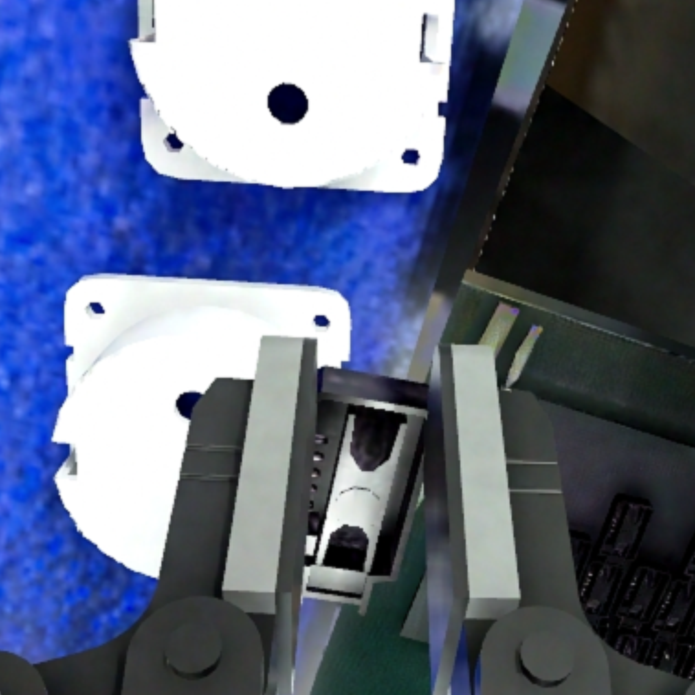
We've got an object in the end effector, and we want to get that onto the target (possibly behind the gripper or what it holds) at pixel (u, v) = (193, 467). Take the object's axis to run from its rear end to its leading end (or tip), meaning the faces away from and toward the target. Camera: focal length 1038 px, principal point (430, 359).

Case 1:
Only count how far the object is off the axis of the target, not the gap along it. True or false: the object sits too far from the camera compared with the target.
False

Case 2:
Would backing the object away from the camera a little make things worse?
No

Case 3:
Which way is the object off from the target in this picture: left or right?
right

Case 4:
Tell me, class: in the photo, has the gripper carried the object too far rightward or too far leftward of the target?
It has carried it too far rightward.

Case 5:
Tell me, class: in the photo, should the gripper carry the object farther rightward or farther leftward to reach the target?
It should carry it farther leftward.

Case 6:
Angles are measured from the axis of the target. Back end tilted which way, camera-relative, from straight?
Away from the camera.

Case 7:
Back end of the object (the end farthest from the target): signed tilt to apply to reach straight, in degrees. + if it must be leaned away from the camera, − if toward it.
-6°

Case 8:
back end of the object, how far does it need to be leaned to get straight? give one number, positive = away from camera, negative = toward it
-6°
